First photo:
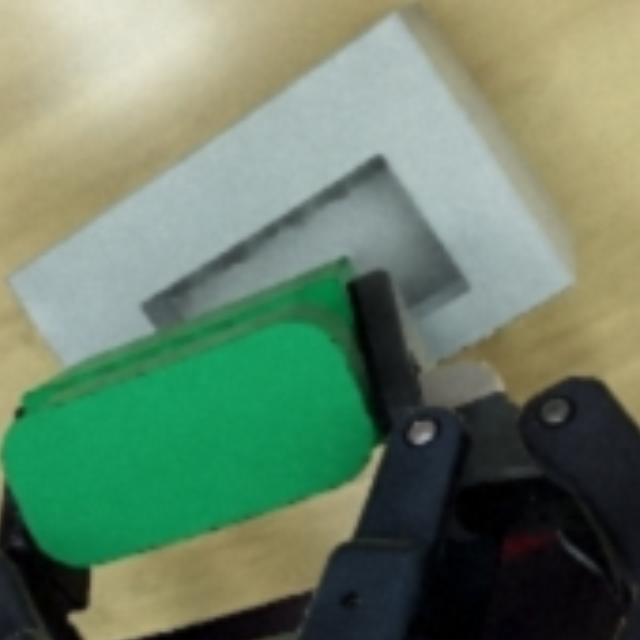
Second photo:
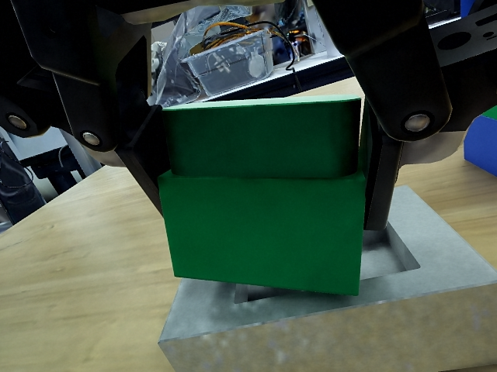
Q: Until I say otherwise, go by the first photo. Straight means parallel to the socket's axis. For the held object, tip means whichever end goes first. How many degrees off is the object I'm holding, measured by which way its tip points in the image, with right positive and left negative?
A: -8°
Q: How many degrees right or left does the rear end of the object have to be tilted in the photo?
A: 8° left.
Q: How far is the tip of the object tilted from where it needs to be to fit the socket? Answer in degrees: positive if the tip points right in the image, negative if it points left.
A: -8°
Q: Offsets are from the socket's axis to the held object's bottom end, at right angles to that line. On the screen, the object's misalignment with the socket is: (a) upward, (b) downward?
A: (b) downward
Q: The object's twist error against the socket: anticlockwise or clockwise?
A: The twist error is clockwise.
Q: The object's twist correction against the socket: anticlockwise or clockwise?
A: The twist correction is anticlockwise.
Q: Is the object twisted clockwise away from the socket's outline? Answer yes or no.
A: Yes
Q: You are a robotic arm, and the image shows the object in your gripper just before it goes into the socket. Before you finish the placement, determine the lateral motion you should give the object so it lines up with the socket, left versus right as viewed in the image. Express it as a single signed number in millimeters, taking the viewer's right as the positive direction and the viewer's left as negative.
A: +10.2 mm
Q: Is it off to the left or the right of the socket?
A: left
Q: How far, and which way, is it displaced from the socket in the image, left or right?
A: 10.2 mm left
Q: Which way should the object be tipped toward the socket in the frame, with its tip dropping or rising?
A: rising
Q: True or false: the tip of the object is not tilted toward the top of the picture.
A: True
